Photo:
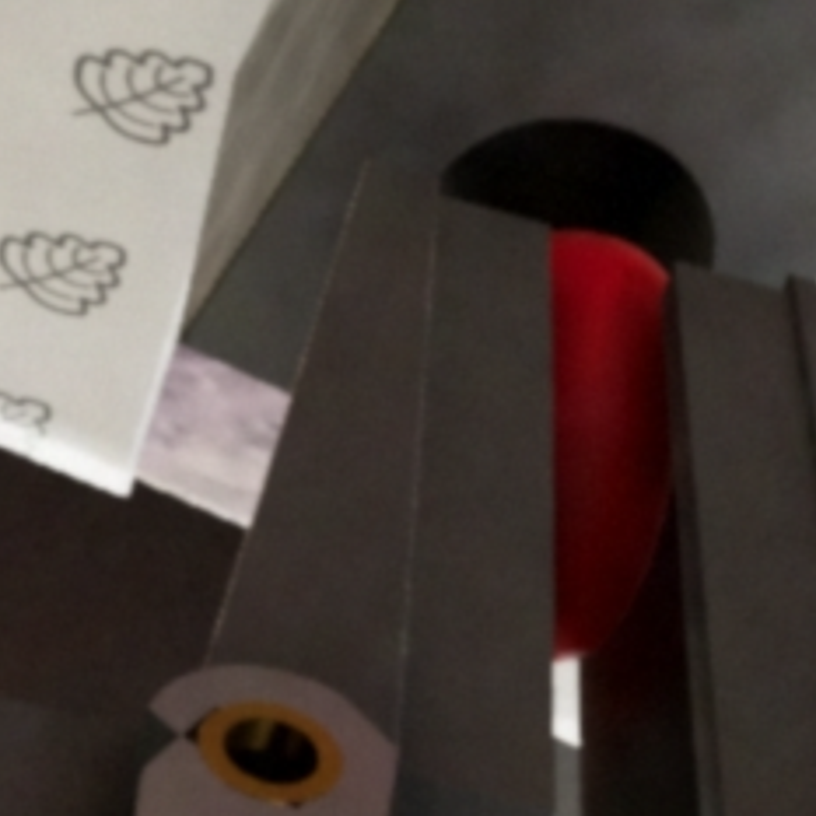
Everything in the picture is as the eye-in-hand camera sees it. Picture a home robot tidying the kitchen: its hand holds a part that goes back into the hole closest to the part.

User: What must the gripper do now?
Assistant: It's lined up and straight, so push it straight in.

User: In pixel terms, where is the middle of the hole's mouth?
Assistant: x=566, y=246

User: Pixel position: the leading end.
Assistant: x=571, y=321

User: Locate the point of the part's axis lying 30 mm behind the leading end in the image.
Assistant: x=560, y=621

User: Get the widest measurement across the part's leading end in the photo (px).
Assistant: 226 px

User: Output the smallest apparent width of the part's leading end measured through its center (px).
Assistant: 184 px

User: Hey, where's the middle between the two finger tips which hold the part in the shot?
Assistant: x=563, y=396

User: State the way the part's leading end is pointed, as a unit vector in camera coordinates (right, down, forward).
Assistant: [-0.02, -0.52, 0.85]

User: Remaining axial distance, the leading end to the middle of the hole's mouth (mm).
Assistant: 10.0 mm

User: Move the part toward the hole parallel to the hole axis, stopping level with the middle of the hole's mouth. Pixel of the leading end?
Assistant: x=572, y=239
